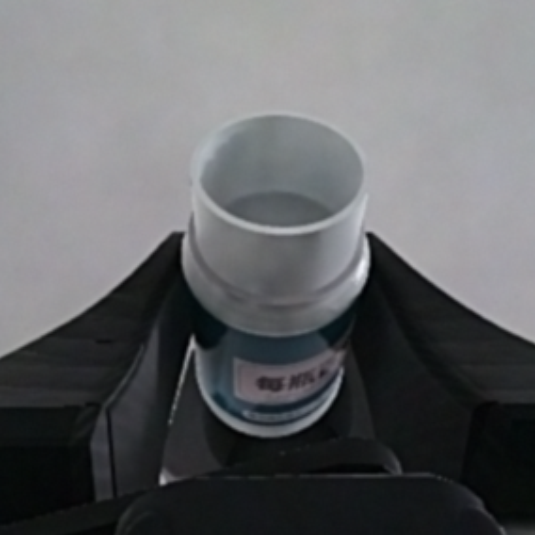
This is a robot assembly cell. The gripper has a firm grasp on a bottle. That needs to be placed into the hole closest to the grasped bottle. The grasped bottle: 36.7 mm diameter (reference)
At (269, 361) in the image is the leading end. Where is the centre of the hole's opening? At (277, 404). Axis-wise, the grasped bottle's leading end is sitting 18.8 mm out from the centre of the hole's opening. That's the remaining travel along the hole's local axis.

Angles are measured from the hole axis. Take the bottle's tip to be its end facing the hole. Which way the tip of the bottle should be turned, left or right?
It should be turned to the right.
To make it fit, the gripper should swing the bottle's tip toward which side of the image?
Right
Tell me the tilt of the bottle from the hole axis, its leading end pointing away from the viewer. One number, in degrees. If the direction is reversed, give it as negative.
10
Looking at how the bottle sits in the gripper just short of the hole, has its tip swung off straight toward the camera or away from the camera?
Its tip has swung 10° away from the camera.
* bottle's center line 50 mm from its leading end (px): (276, 234)
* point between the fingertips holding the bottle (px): (272, 265)
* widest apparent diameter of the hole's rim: 154 px
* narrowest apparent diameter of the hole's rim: 144 px
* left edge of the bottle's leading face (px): (198, 371)
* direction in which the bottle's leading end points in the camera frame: [-0.05, 0.78, 0.63]
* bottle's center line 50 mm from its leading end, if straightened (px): (246, 208)
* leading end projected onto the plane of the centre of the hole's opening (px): (275, 404)
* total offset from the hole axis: 0.4 mm
